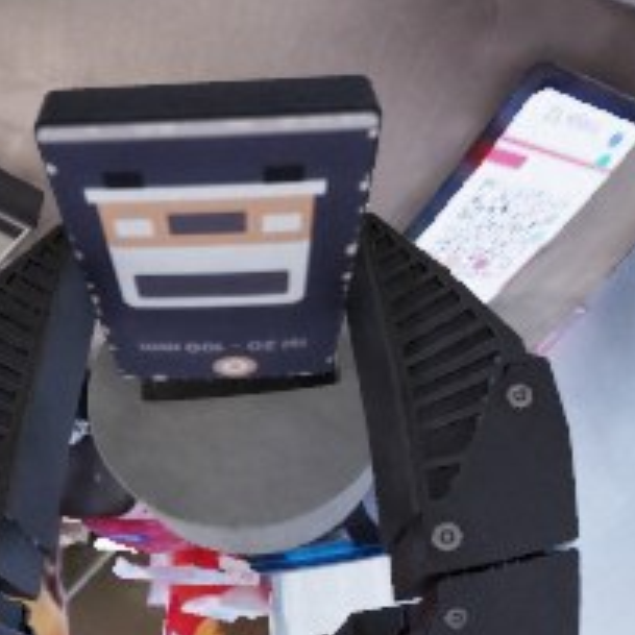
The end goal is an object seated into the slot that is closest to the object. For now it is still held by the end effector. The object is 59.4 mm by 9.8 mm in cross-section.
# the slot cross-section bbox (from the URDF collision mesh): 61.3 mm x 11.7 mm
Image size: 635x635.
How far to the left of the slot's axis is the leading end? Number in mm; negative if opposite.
3
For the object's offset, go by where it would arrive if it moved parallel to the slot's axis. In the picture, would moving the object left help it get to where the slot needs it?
No
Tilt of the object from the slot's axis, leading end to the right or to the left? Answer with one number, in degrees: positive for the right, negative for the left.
-5
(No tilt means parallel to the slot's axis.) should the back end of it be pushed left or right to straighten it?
left
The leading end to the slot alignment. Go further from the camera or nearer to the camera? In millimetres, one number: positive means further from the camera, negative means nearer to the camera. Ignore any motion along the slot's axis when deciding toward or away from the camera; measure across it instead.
3
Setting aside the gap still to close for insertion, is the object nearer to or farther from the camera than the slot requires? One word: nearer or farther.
nearer
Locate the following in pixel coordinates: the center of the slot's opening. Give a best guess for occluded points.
(239, 379)
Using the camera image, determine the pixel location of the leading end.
(225, 365)
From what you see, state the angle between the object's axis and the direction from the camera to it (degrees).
27°
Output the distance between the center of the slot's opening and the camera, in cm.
19.0 cm
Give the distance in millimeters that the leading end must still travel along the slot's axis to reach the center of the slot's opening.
16 mm
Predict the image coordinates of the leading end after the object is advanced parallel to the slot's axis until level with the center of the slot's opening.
(232, 388)
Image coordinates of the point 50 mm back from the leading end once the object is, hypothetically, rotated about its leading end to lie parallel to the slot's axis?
(195, 263)
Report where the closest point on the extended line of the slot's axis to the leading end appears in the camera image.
(232, 355)
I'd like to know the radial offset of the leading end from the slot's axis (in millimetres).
4 mm
